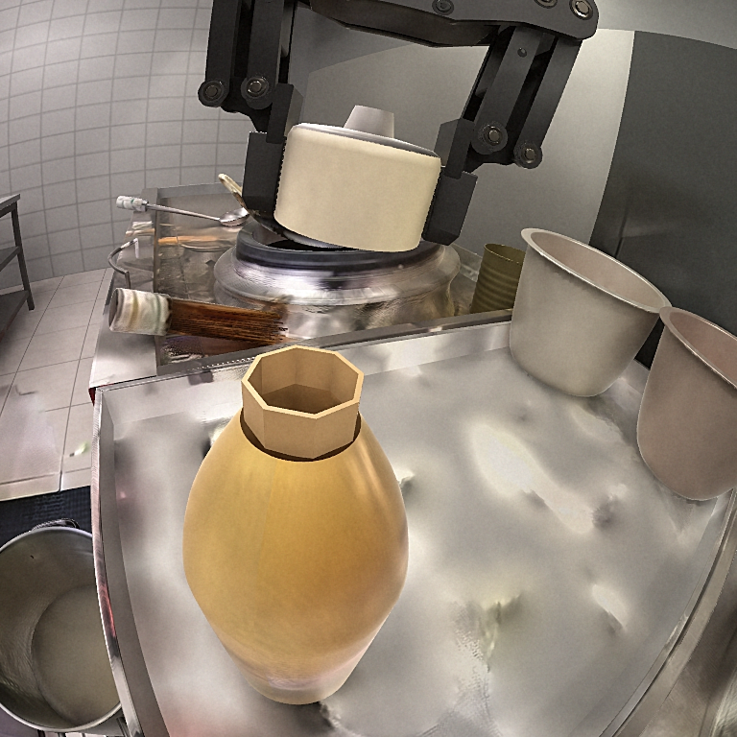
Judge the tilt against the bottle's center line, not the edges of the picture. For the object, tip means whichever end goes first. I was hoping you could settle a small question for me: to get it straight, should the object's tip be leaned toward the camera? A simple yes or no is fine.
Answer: Yes
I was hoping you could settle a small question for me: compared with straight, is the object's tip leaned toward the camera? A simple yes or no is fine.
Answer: No
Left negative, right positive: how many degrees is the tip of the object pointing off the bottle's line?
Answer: -5°
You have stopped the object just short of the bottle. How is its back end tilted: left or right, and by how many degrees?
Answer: Right, 5°
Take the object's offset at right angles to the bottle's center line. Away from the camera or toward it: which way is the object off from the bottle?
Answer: away
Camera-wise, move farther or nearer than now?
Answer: Nearer
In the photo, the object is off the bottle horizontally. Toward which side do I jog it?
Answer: The left side
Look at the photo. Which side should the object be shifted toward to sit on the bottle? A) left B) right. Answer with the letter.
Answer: A
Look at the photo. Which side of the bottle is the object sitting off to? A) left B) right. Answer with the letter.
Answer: B
